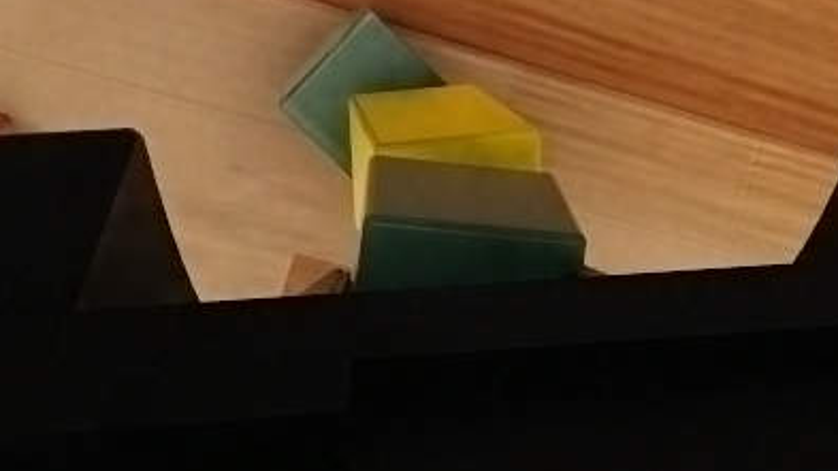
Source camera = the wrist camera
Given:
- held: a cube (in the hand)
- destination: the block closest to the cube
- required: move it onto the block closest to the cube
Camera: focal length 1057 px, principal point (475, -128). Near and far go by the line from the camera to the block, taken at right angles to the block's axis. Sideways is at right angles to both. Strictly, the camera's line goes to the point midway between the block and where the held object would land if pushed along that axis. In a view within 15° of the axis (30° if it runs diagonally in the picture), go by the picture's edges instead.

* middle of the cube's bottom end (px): (451, 254)
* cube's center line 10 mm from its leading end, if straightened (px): (462, 273)
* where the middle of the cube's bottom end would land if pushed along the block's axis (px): (439, 233)
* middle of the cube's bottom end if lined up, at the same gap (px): (477, 242)

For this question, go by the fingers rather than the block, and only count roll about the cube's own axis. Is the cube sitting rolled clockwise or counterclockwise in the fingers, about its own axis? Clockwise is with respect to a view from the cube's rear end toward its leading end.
clockwise

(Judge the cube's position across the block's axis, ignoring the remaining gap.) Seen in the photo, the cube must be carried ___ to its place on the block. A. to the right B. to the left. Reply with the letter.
A

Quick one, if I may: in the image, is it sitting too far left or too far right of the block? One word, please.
left

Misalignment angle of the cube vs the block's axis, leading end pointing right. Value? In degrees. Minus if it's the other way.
8

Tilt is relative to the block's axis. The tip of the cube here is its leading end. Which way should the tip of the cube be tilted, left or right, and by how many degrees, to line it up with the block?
Left, 8 degrees

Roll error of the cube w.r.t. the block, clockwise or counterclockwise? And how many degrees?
clockwise, 10°
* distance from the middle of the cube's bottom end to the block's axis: 4.4 mm
